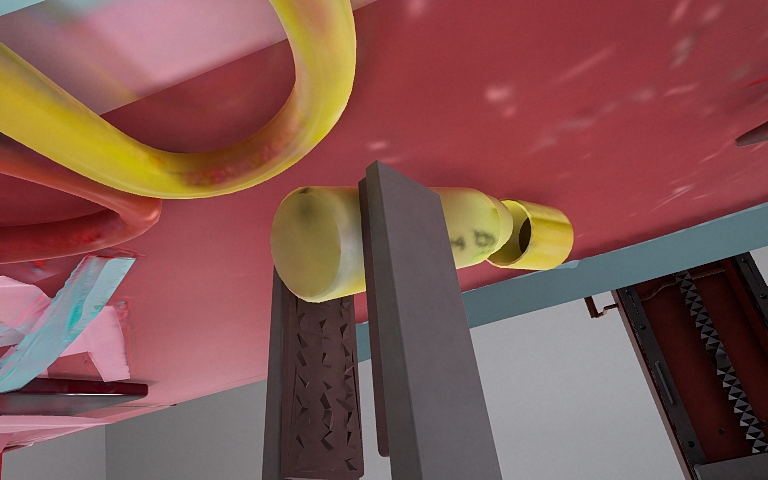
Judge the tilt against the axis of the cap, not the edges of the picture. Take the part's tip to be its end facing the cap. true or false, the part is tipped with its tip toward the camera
false
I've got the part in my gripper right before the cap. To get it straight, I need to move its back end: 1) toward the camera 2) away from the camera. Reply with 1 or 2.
2
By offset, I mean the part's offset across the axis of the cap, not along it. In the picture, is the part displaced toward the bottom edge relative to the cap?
No
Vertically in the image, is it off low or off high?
High
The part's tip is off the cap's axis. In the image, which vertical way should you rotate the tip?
Down
